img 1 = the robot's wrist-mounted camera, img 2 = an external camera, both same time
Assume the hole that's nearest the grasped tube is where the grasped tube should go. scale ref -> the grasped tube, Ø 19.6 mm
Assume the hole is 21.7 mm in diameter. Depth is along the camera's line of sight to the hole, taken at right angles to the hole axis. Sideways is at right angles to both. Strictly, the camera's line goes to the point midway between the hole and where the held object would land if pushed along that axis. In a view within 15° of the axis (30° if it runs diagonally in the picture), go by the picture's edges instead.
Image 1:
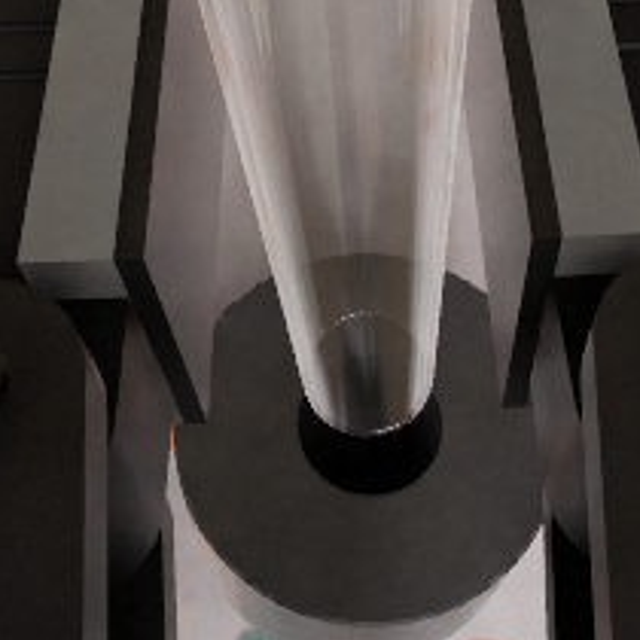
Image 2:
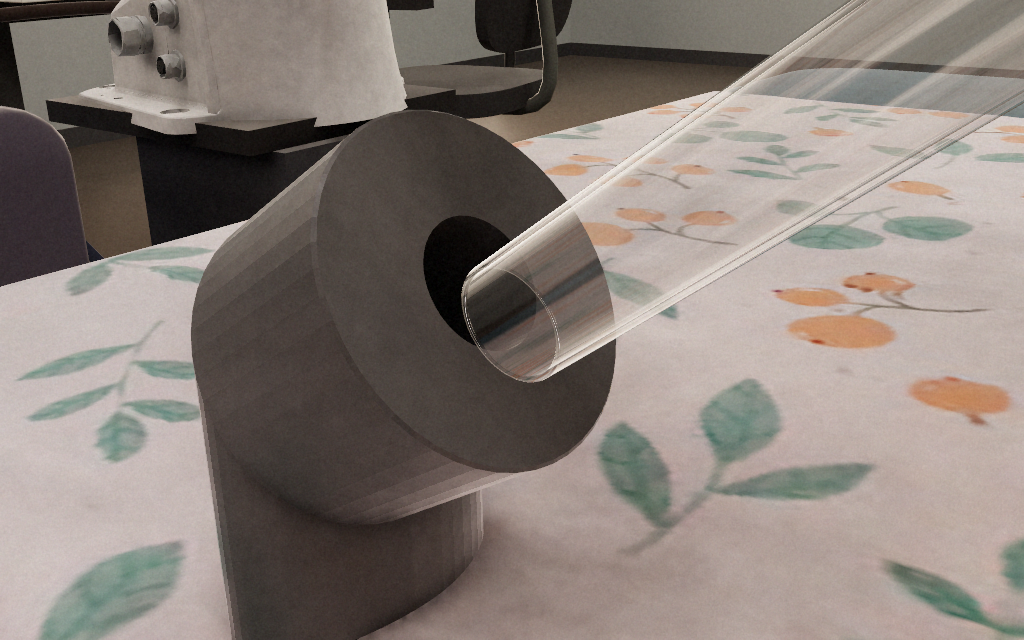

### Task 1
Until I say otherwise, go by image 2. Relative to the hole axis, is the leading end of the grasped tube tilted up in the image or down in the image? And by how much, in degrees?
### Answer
down, 4 deg
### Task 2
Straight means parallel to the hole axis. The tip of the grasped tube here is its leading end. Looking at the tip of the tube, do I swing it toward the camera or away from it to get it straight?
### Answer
Away
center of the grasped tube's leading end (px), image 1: [367, 372]
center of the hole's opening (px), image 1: [370, 423]
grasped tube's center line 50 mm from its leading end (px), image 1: [356, 240]
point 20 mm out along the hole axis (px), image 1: [379, 373]
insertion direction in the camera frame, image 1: [-0.07, 0.48, 0.88]
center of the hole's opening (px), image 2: [482, 282]
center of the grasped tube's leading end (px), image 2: [511, 322]
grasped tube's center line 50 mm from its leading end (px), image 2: [787, 143]
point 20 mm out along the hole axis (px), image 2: [573, 229]
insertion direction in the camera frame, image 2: [-0.65, 0.33, 0.69]
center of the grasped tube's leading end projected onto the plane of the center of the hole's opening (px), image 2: [504, 325]
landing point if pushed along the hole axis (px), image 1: [367, 376]
